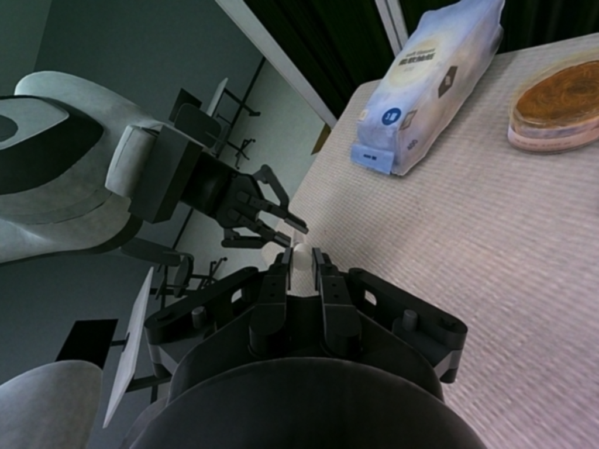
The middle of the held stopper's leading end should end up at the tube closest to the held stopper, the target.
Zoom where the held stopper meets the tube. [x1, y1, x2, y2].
[260, 190, 360, 290]
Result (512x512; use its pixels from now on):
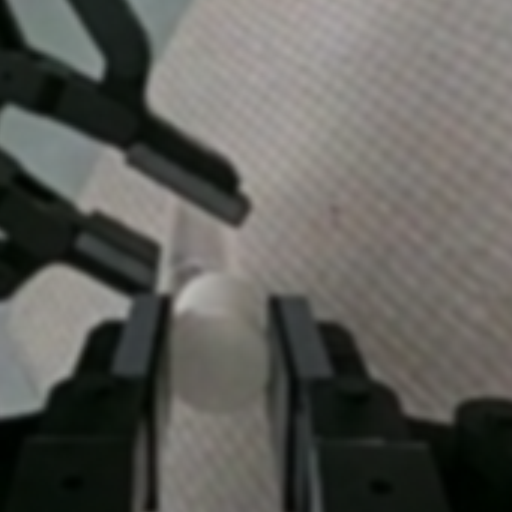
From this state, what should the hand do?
Move the held stopper 3.6 mm left and 4.3 mm farther from the camera. Then slide it straight in.
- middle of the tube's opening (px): [199, 302]
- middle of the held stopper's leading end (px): [216, 308]
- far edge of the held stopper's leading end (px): [217, 346]
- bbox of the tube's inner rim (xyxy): [160, 265, 238, 338]
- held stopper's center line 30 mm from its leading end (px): [217, 364]
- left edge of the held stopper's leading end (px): [177, 310]
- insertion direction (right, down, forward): [-0.01, -0.19, 0.98]
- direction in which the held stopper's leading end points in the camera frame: [0.01, -0.18, 0.98]
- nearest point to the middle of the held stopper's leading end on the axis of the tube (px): [200, 329]
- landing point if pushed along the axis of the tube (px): [214, 283]
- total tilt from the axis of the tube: 1 degree
